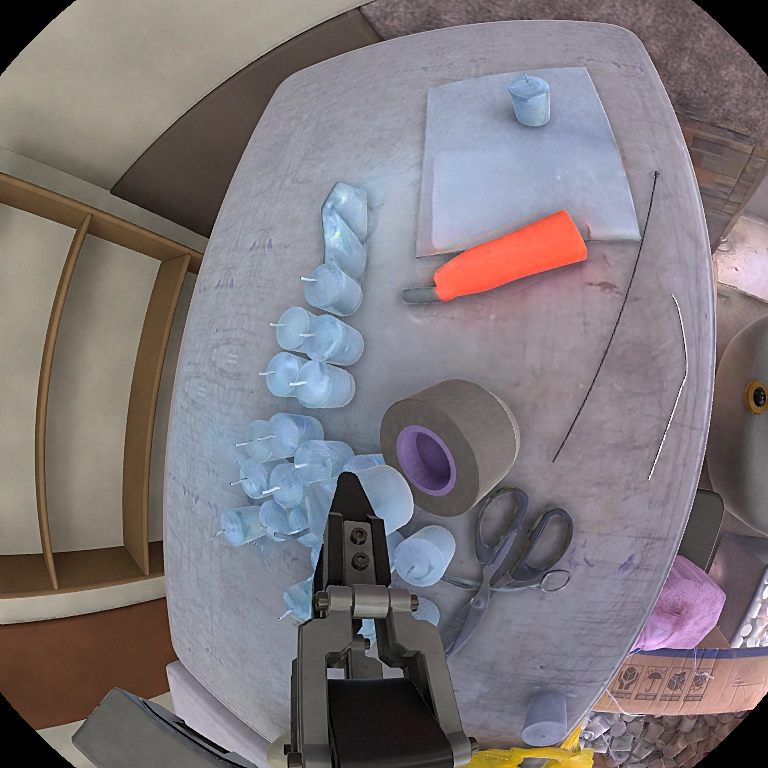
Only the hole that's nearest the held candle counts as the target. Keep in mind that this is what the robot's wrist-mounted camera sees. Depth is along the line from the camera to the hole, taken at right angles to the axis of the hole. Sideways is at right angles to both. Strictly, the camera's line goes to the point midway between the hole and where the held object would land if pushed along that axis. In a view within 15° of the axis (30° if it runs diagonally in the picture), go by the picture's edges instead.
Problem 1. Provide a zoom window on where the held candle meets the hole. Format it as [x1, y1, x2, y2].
[260, 370, 520, 630]
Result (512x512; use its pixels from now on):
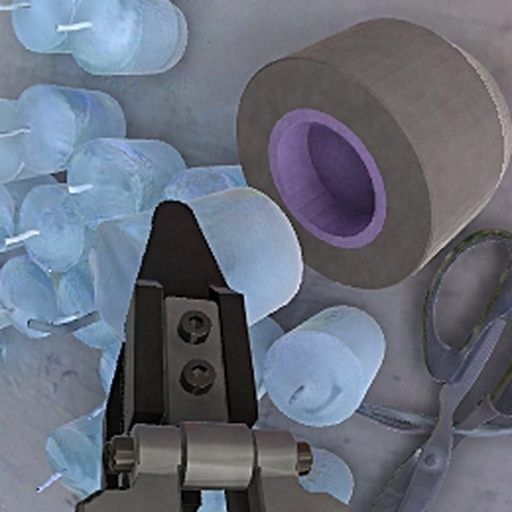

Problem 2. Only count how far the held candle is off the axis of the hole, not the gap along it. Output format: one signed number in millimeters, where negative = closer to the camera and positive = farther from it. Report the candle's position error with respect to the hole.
6.4

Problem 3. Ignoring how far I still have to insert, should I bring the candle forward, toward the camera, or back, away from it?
I should bring it forward.
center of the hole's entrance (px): [323, 180]
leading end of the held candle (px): [260, 245]
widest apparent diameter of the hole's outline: 129 px
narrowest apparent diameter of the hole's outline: 82 px
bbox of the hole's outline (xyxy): [276, 121, 375, 237]
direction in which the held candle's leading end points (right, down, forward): [0.76, -0.13, 0.64]
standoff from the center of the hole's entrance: 24.4 mm
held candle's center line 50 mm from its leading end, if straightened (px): [101, 342]
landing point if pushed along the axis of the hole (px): [322, 204]
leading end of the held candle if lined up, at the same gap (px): [260, 221]
